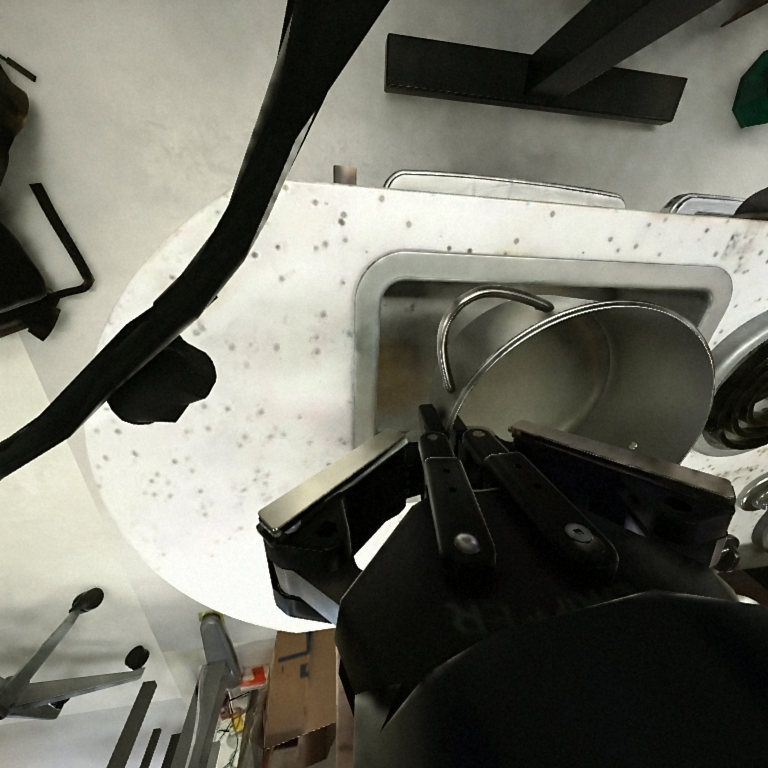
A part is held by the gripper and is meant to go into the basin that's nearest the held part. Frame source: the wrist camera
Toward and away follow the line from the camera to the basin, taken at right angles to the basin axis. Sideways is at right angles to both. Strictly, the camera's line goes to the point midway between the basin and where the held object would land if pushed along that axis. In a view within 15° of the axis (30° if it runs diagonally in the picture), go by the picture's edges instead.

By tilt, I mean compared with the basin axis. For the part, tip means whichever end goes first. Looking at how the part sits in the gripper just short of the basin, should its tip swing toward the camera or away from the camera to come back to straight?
Its tip should swing 3.1° toward the camera.
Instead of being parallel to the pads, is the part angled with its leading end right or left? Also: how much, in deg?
2.4° left
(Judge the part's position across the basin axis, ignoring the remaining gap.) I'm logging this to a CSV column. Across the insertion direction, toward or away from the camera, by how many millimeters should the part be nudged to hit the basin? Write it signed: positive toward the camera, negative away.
-28.7
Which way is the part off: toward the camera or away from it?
Toward the camera, 28.7 mm.
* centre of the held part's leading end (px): x=514, y=384
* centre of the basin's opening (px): x=531, y=400
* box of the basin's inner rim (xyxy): [371, 278, 719, 494]
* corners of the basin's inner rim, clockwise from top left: x=381, y=278, x=719, y=290, x=624, y=475, x=371, y=494
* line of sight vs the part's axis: 37.8°
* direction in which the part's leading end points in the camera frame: [-0.09, -0.43, 0.90]
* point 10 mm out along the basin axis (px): x=540, y=407
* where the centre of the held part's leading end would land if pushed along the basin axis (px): x=507, y=379
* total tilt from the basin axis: 3.4°
